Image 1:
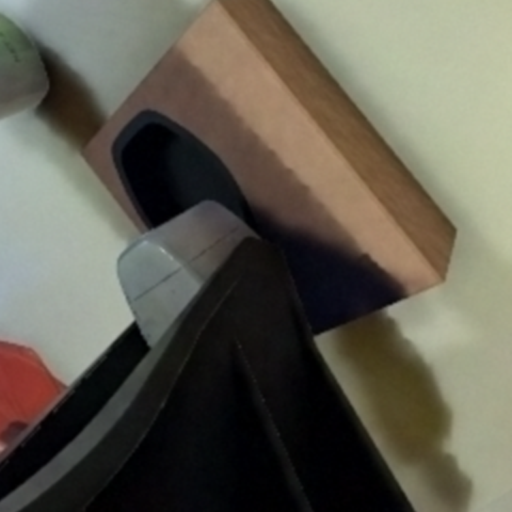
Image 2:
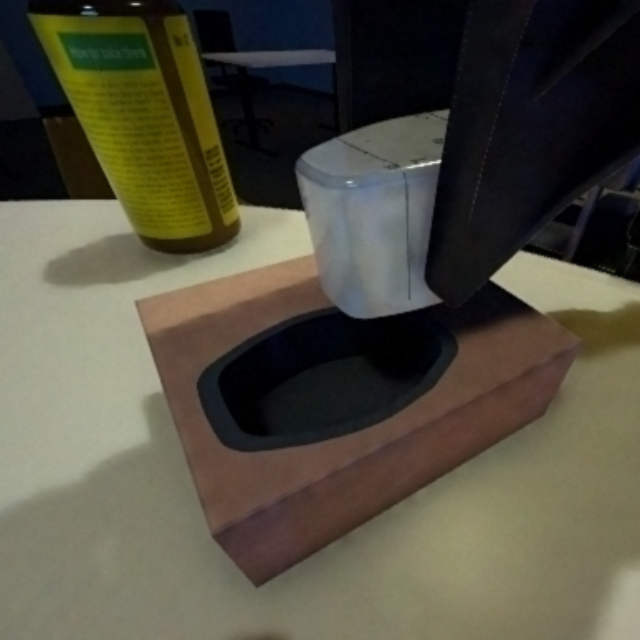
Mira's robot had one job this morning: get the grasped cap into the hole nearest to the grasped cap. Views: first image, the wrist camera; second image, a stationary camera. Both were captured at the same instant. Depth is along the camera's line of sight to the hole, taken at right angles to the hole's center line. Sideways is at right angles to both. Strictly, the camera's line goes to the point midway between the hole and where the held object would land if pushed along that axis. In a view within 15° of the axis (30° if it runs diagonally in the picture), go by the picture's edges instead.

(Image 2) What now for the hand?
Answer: Tilt the grasped cap's rear end 5° right and 2° away from the camera, pivoting on its leading end. Shift the grasped cap 18.3 mm left and 20.8 mm towards the camera. Then push it straight in.

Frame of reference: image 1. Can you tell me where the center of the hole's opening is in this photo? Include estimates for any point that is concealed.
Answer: (182, 198)

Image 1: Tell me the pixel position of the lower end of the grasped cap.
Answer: (235, 276)

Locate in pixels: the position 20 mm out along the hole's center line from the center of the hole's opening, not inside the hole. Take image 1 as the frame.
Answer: (144, 226)

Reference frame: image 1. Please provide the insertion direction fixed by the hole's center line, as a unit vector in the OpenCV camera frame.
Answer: [0.52, -0.35, 0.78]

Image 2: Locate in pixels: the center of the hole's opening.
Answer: (336, 360)

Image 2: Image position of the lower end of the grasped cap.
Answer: (414, 267)

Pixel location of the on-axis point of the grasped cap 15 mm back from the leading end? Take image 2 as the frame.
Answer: (414, 202)

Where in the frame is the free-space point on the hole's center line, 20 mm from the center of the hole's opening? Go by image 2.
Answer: (327, 281)

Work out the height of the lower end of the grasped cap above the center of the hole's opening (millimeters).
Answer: 11.7

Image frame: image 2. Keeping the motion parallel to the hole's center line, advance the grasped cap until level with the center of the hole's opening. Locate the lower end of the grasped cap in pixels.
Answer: (411, 308)

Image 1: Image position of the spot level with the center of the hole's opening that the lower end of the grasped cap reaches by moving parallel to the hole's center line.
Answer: (253, 256)

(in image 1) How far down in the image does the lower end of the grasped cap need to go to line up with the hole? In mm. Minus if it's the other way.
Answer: -27.2

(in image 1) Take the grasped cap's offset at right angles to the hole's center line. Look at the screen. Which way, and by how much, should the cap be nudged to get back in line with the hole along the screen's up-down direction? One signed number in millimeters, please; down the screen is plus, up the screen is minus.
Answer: -27.2 mm
